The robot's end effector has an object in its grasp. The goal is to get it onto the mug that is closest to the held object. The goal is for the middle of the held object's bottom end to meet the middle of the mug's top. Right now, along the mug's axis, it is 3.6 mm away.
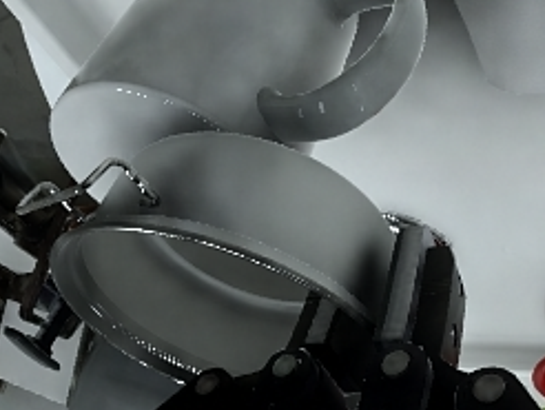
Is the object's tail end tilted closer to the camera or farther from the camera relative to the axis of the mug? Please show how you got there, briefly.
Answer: If it were straight, the object would be seen about 62° from end-on
It's seen about 57° from end-on
Its tail end leans 62 - 57 = 5° closer to the camera, so its leading end points farther from the camera
Final answer: closer
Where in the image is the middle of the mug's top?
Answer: [160, 183]
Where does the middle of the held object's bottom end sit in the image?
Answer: [258, 232]
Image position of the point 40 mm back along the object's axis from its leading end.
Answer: [213, 347]
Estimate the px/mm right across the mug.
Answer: 3.2
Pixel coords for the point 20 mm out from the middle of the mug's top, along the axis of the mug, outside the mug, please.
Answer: [133, 235]
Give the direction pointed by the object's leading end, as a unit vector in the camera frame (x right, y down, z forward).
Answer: [0.27, -0.74, 0.62]
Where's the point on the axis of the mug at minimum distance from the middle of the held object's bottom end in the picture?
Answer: [156, 192]
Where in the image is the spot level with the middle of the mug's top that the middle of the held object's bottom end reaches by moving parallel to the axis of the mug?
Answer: [261, 222]
